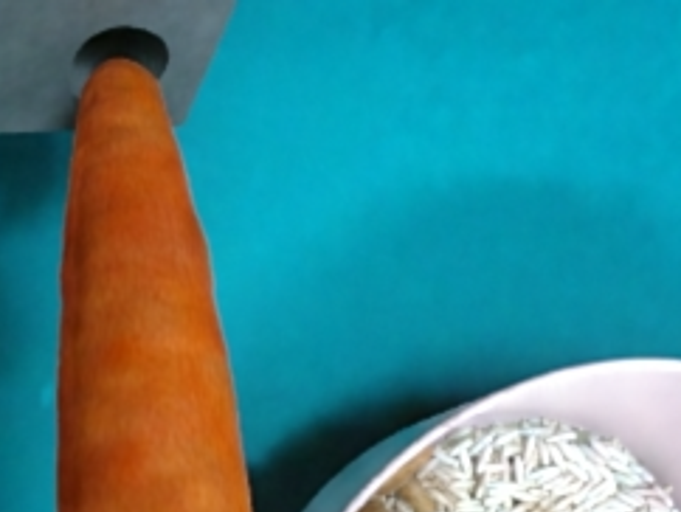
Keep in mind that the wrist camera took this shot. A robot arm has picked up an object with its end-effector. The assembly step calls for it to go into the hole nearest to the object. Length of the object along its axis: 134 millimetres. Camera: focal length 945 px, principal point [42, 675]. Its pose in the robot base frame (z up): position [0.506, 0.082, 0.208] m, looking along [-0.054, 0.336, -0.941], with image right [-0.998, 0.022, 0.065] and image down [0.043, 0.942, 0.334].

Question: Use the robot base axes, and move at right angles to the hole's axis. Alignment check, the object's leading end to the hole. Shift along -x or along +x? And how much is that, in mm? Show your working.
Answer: Move right ≈ 0.1 mm, along [-0.94, -0.27, 0.20]
Move to the far side ≈ 2.5 mm, along [-0.30, 0.43, -0.85]
x: 0.1 × -0.94 + 2.5 × -0.3 = -0.8 mm
Answer: -x, 0.8 mm
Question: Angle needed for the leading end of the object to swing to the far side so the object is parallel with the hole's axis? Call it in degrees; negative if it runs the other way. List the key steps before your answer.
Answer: If it were straight, the object would be seen about 50° from end-on
It's seen about 48° from end-on
Its back end leans 50 - 48 = 2° to the near side, so its leading end points to the far side
Answer: -2
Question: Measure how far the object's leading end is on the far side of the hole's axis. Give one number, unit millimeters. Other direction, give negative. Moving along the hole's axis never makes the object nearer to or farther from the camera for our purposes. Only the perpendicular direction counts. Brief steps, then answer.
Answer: Leading end at [117, 67], hole at [118, 66]
Gap along the axis ≈ 2.1 mm
Pushed straight in, it lands at [114, 53]
Its miss has a component of 14.2 px to the near side
Scale that way ≈ 5.71 px/mm
Offset = 14.2 / 5.71 = 2.5 mm
Answer: -2.5
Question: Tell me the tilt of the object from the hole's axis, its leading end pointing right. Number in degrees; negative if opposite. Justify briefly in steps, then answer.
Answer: Leading end at [117, 67]
50 mm back along its center line: [140, 431]
If it were straight, that would be at [203, 424]
The difference has a component of 63.0 px left
At about 8.39 px/mm, that's 63.0 / 8.39 = 7.5 mm
Its back end leans asin(7.5 / 50) = 9° that way, so its leading end points right
Answer: 9
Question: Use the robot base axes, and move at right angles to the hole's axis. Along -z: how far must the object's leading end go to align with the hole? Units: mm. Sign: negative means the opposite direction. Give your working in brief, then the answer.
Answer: Move right ≈ 0.1 mm, along [-0.94, -0.27, 0.20]
Move to the far side ≈ 2.5 mm, along [-0.30, 0.43, -0.85]
z: 0.1 × 0.2 + 2.5 × -0.85 = -2.1 mm
Answer: 2.1
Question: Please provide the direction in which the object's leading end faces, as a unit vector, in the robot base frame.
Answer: [-0.01, -0.88, -0.48]
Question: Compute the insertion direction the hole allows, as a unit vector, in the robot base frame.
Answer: [0.15, -0.86, -0.48]
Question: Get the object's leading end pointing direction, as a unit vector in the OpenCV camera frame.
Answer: [-0.04, -0.99, 0.16]
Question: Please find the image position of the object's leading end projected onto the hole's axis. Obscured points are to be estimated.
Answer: [122, 80]
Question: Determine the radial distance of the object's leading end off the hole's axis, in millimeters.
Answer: 2.5 mm
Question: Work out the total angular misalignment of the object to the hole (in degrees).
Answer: 9 degrees
